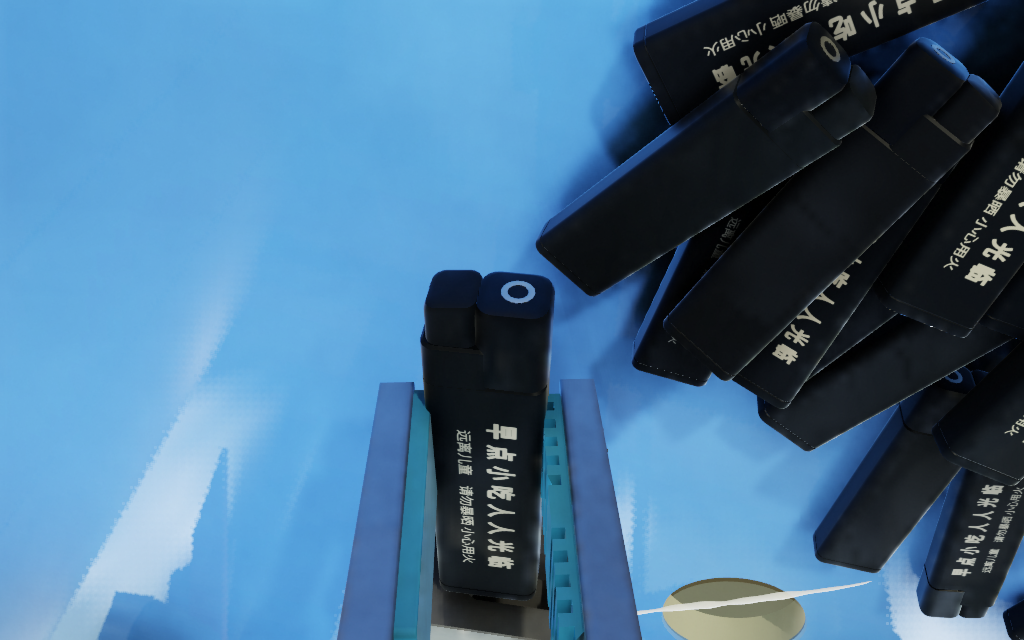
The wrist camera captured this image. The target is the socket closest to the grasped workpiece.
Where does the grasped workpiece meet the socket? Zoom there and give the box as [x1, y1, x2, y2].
[300, 230, 710, 640]
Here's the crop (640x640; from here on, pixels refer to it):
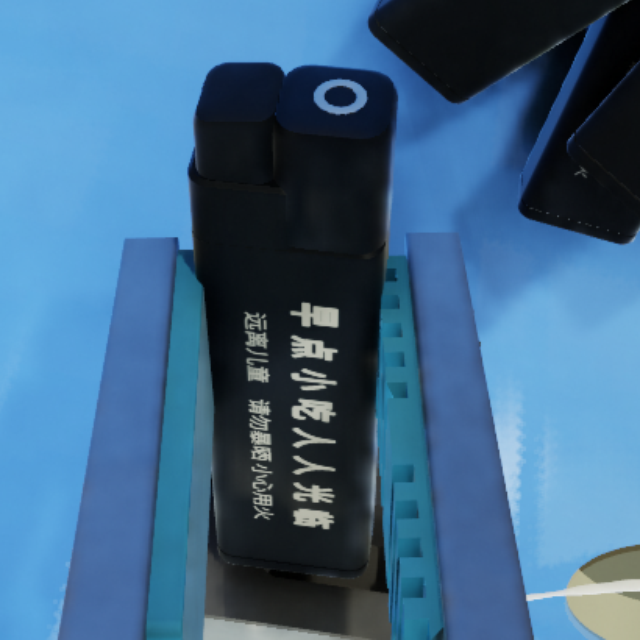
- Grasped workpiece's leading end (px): (296, 538)
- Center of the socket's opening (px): (342, 542)
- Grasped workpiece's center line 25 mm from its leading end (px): (295, 426)
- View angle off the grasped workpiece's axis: 32°
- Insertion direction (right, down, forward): [0.00, 0.58, 0.81]
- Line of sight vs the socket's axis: 19°
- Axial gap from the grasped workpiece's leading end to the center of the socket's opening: 0.0028 m
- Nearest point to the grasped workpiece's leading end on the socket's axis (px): (342, 535)
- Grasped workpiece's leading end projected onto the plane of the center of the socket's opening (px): (296, 545)

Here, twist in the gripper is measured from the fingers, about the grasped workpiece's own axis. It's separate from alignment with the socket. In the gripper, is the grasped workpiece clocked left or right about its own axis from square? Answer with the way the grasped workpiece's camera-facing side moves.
Left

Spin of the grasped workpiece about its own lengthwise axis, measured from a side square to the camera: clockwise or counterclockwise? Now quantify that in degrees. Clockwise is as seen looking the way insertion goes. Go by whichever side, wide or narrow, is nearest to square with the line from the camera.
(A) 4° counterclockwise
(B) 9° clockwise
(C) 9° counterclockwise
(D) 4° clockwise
B

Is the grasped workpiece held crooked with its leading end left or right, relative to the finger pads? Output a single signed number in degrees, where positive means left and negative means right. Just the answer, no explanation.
0

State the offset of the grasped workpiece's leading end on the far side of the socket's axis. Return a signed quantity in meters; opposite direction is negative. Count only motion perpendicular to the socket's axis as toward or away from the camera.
-0.0004

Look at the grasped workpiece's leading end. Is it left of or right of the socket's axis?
Left

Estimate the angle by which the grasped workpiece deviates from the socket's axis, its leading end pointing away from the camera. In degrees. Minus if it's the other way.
-12
